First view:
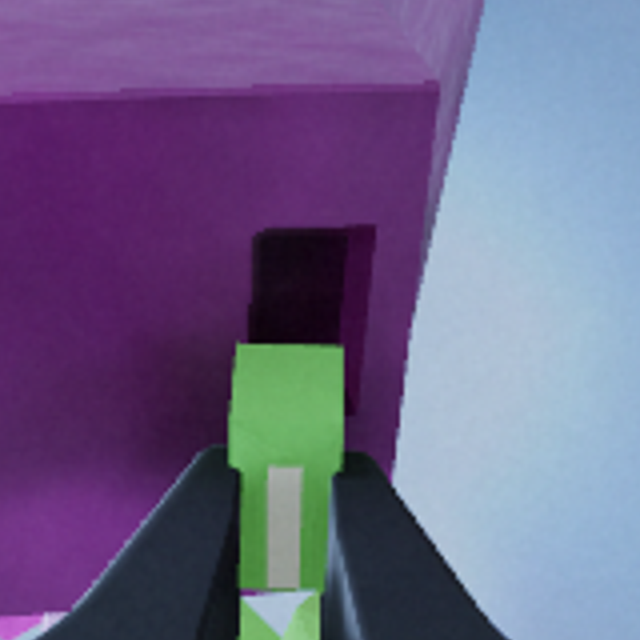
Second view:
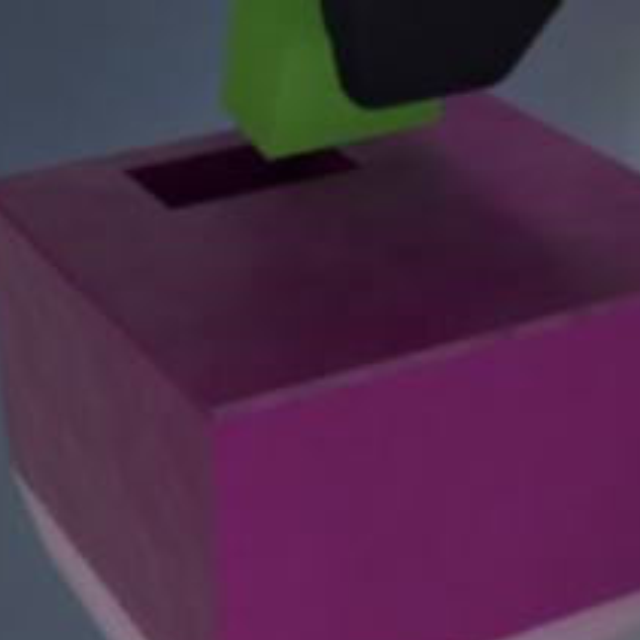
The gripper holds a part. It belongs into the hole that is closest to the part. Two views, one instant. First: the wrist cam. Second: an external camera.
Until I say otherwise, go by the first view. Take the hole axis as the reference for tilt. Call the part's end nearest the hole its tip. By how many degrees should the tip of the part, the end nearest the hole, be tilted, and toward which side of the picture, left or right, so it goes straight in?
13.4° to the left

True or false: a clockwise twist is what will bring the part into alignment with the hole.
True

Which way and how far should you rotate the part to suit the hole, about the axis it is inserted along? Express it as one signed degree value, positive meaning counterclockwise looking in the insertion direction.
-2.6°

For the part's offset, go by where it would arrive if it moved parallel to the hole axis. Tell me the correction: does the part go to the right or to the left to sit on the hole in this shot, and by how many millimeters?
To the right, 4 millimeters

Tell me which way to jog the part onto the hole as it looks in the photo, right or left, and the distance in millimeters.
Right, 4 millimeters

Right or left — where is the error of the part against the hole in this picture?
Left

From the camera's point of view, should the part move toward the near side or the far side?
Toward the near side.

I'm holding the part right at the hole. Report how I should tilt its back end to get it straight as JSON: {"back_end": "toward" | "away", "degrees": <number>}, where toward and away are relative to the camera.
{"back_end": "away", "degrees": 4.2}

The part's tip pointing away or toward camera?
away

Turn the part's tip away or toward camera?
toward
